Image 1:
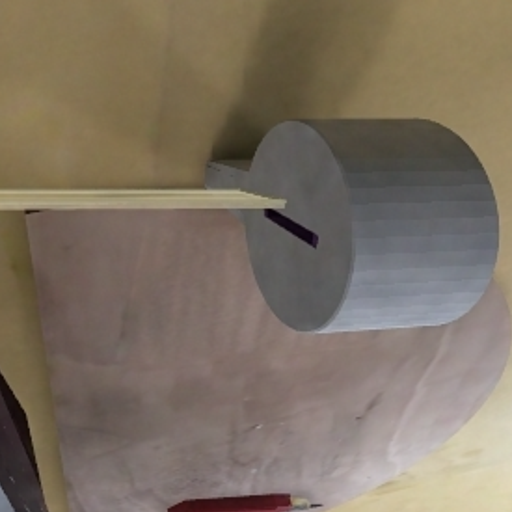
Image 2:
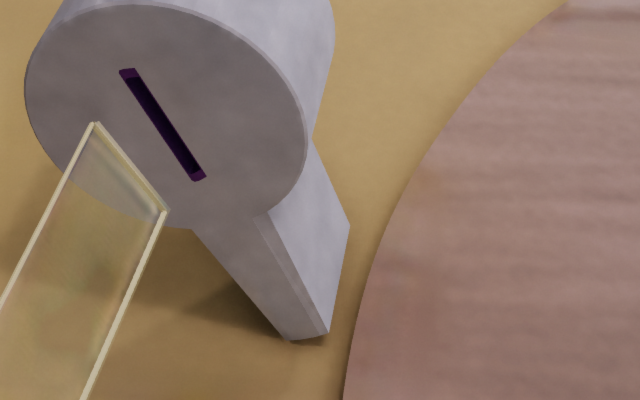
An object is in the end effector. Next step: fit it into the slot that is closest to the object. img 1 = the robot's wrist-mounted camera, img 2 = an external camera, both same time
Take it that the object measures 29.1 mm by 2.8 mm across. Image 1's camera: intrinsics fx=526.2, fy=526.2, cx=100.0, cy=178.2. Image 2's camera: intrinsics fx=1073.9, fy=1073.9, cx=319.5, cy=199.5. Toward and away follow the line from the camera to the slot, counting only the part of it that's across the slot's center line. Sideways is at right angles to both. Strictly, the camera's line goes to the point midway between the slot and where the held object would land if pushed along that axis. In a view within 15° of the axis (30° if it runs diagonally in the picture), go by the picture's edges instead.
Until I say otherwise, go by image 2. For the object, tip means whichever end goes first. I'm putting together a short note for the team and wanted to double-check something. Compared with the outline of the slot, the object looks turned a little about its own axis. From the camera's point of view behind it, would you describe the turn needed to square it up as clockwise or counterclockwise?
Clockwise

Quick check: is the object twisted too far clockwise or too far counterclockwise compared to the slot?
counterclockwise

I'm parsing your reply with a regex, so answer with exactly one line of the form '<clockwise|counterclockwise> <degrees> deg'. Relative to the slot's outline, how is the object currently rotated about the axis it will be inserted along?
counterclockwise 7 deg

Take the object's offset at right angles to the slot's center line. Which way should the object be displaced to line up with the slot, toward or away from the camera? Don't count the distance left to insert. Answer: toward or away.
toward

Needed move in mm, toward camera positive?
8.2 mm

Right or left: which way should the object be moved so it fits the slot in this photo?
right

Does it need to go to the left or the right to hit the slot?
right

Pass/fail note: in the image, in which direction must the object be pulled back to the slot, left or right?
Right
